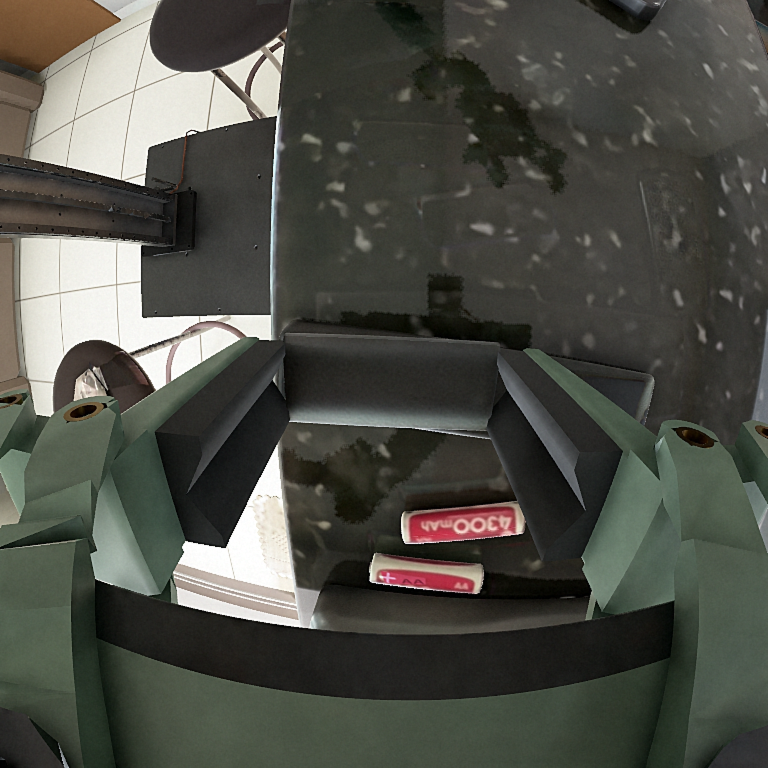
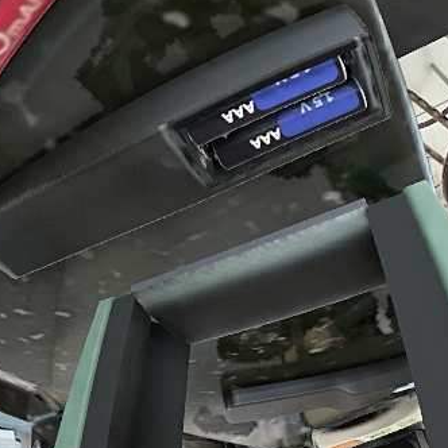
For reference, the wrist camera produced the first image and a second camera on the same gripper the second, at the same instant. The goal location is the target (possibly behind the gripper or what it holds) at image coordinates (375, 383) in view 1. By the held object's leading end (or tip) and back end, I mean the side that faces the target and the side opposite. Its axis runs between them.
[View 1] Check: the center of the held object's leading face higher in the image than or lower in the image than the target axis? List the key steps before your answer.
Leading end at (390, 382), target at (375, 383)
Gap along the axis ≈ 36.3 mm
Pushed straight on, it lands at (403, 359)
Its miss has a component of 25.3 px up in the image
Scale that way ≈ 2.83 px/mm
Offset = 25.3 / 2.83 = 8.9 mm
Final answer: higher
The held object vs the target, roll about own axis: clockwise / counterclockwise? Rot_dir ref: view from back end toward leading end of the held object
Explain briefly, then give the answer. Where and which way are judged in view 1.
Across its leading end, its midline runs from (287, 377) to (492, 387)
Matched to the target, that would run from (287, 371) to (491, 393)
So it's rolled about 4° counterclockwise
Final answer: counterclockwise
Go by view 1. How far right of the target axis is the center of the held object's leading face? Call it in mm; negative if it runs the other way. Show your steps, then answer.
Leading end at (390, 382), target at (375, 383)
Gap along the axis ≈ 36.3 mm
Pushed straight on, it lands at (403, 359)
Its miss has a component of 28.5 px right
Scale that way ≈ 2.86 px/mm
Offset = 28.5 / 2.86 = 10.0 mm
Final answer: 10.0
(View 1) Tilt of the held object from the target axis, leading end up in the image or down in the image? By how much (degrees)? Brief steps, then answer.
Leading end at (390, 382)
10 mm back along its center line: (389, 398)
If it were straight, that would be at (384, 392)
The difference has a component of 6.3 px down in the image
At about 4.23 px/mm, that's 6.3 / 4.23 = 1.5 mm
Its back end leans asin(1.5 / 10) = 9° that way, so its leading end points up in the image
Final answer: up, 9°
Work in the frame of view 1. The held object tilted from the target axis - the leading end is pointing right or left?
left
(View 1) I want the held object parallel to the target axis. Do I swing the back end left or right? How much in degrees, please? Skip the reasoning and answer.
left, 7°
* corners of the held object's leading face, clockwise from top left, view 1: (285, 332), (498, 342), (485, 428), (290, 419)
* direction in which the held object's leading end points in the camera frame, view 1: [0.03, -0.37, 0.93]
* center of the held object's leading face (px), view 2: (262, 282)
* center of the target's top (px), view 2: (252, 135)
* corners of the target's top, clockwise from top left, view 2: (99, 159), (374, 30), (395, 119), (157, 225)
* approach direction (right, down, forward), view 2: [-0.22, -0.68, 0.70]
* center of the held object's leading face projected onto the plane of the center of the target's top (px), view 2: (238, 175)
